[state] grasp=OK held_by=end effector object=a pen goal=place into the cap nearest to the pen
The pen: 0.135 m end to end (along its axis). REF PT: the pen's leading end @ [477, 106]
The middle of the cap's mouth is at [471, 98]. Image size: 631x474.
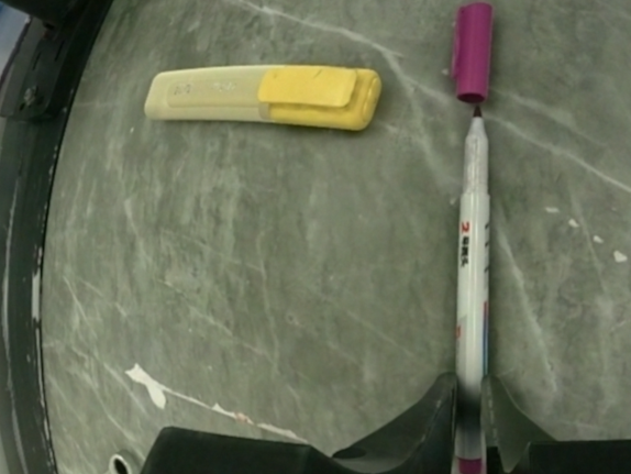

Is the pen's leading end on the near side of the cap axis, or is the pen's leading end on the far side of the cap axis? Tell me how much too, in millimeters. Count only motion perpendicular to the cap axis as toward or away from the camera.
4.4 mm to the far side

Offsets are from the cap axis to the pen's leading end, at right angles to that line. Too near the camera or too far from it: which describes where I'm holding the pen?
Too far from it.

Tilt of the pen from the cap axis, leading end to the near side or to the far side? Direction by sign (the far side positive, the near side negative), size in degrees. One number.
3.8
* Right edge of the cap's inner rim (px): [484, 98]
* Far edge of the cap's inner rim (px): [471, 103]
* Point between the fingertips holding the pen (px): [470, 368]
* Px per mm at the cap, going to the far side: 1.0
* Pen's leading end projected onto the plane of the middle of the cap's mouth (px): [478, 103]
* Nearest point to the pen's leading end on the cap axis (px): [471, 101]
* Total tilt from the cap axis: 3.9°
